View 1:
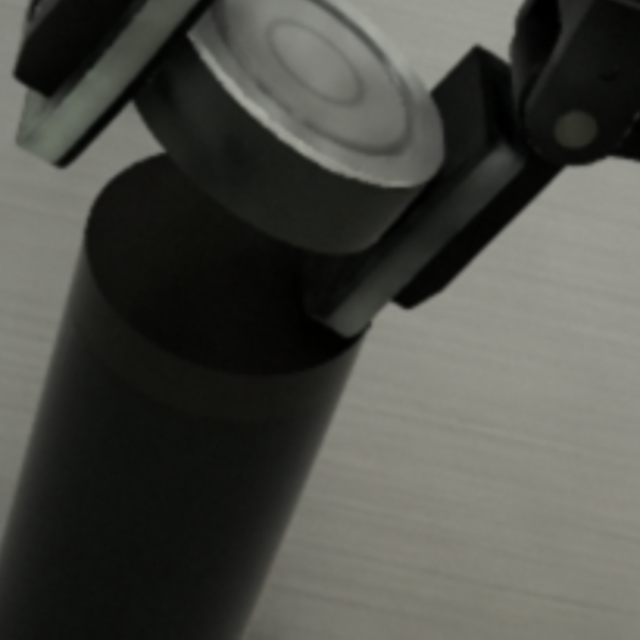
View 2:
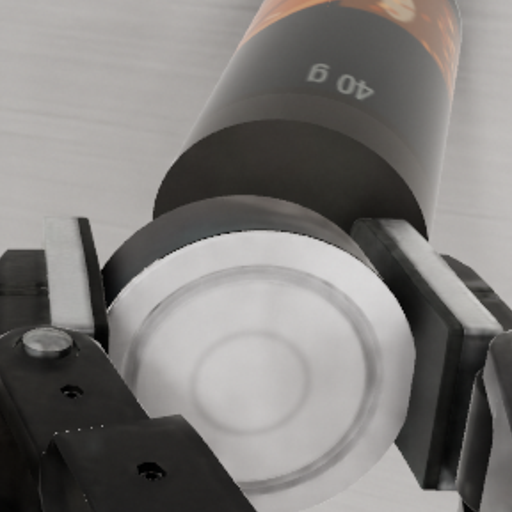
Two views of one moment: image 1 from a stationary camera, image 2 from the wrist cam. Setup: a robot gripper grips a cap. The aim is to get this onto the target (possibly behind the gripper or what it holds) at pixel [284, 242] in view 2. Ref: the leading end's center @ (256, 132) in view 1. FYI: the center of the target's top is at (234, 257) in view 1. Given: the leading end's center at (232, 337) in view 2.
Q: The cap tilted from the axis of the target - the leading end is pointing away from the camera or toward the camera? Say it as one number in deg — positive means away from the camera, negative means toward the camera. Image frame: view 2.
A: 15

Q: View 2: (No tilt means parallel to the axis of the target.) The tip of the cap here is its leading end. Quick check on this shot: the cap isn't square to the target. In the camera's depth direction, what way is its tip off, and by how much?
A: Away from the camera, 15°

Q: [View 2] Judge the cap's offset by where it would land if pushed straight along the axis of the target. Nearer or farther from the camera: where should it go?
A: nearer

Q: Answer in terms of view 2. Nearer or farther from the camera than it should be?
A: farther

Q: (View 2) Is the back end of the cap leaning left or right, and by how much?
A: Right, 19°
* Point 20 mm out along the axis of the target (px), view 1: (269, 153)
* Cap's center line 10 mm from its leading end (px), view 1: (302, 77)
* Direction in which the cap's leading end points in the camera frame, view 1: [-0.57, 0.67, 0.47]
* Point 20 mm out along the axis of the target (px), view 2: (257, 317)
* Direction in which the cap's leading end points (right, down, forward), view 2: [0.02, -0.35, 0.94]
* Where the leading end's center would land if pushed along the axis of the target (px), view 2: (266, 244)
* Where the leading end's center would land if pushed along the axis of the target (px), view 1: (215, 258)
